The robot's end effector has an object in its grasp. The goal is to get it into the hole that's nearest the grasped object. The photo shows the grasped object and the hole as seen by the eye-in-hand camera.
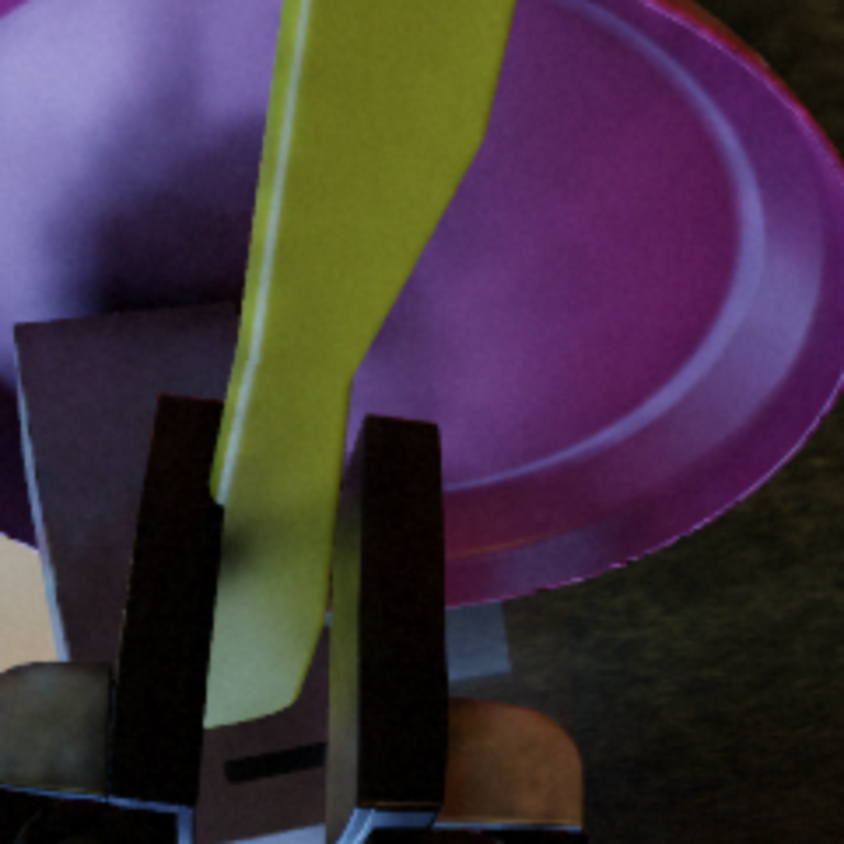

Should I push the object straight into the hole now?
Not yet. Shift the object 7.2 mm right and 3.5 mm away from the camera. Then guide it straight in.
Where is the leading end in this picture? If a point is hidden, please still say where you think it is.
x=239, y=712
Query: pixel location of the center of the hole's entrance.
x=280, y=762
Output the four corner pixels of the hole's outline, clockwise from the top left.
x=221, y=761, x=332, y=740, x=339, y=763, x=227, y=785
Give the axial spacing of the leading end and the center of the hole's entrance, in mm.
25.2
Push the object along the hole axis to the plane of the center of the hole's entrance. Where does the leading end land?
x=225, y=770
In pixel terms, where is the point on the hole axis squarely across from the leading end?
x=301, y=704
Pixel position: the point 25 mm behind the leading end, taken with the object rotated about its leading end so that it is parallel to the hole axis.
x=257, y=637
